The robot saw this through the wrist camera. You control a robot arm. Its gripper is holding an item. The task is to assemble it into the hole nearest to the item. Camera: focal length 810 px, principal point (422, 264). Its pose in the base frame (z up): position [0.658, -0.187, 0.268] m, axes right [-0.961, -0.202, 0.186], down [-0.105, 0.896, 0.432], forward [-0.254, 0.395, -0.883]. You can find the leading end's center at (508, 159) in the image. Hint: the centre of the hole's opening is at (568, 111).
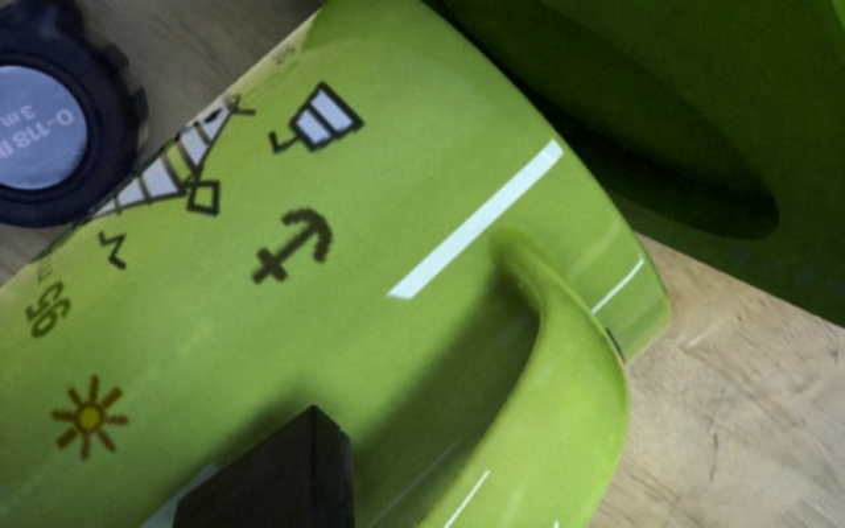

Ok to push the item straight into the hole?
Not yet. Swing the item's tail end 13 degrees right, pivoting on its leading end. Move the item 0.0043 m right and 0.0047 m away from the camera. Then guide it straight in.
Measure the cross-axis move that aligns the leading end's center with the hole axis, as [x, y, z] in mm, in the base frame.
[-4.9, 3.3, -2.3]
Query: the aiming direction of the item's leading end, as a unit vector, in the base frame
[-0.65, -0.74, -0.17]
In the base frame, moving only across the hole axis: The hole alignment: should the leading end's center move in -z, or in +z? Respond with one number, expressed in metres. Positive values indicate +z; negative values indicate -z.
-0.0023
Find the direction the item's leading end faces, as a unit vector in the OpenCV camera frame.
[0.75, -0.67, 0.02]
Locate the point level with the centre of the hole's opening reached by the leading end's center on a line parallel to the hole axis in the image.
(553, 93)
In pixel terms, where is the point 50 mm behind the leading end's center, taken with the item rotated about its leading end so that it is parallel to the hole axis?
(354, 381)
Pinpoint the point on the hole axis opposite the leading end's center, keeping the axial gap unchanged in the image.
(524, 175)
